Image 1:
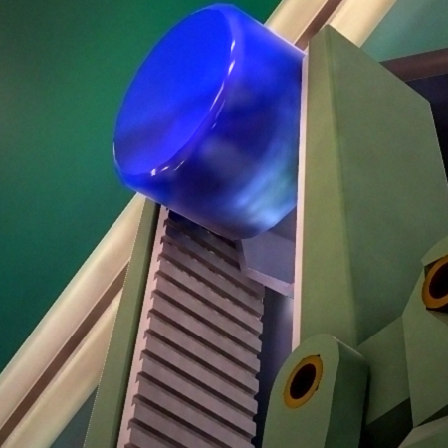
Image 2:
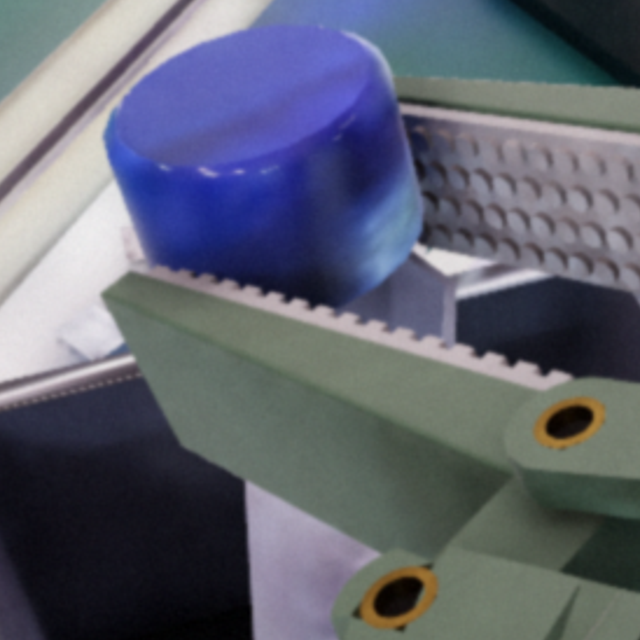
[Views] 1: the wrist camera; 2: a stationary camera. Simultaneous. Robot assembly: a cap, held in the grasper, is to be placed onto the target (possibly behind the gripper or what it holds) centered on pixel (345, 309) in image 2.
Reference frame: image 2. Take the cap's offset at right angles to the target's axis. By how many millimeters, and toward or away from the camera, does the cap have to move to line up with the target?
9 mm toward the camera.
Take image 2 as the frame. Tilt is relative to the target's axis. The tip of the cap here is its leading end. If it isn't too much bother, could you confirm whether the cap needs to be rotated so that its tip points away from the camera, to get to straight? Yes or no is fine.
Yes
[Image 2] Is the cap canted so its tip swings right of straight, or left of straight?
Right
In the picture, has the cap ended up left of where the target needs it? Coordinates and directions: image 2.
Yes
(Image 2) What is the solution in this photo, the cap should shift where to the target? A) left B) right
B
